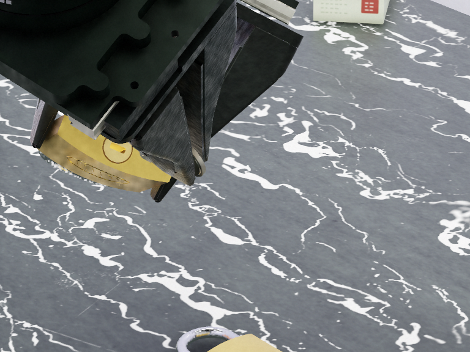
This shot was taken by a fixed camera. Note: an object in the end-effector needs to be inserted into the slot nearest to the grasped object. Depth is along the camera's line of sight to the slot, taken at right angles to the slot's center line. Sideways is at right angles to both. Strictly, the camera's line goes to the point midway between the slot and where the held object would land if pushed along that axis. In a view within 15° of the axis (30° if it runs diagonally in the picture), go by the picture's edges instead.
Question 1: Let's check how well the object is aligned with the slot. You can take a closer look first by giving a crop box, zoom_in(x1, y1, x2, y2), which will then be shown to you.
zoom_in(80, 110, 180, 210)
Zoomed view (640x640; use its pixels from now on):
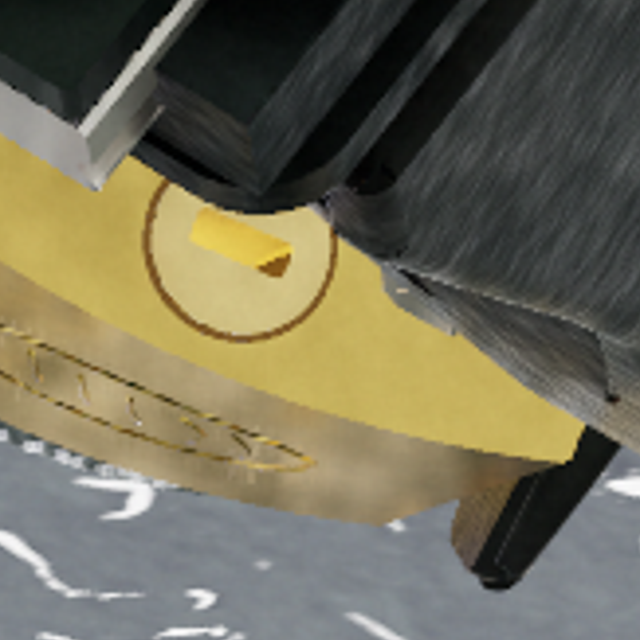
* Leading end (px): (397, 286)
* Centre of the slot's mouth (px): (241, 243)
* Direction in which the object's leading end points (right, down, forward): [-0.48, 0.00, 0.88]
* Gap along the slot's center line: 31.6 mm
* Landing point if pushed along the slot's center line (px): (241, 348)
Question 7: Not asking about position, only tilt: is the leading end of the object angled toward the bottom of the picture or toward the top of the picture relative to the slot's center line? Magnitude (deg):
Can't tell exactly from this view: probably between 17° up and 18° down. I'd look again from closer, or from another side.
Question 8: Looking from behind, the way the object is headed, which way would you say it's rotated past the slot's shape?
Clockwise.
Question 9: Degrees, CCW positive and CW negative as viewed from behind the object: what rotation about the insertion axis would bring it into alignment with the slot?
23°
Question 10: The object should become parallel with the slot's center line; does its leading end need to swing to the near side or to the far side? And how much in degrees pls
Hard to tell from this view: probably between 24° to the near side and 10° to the far side. A closer look or another angle would help.
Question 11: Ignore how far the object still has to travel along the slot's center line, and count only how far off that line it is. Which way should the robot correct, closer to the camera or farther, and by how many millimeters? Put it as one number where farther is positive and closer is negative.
+2.6 mm
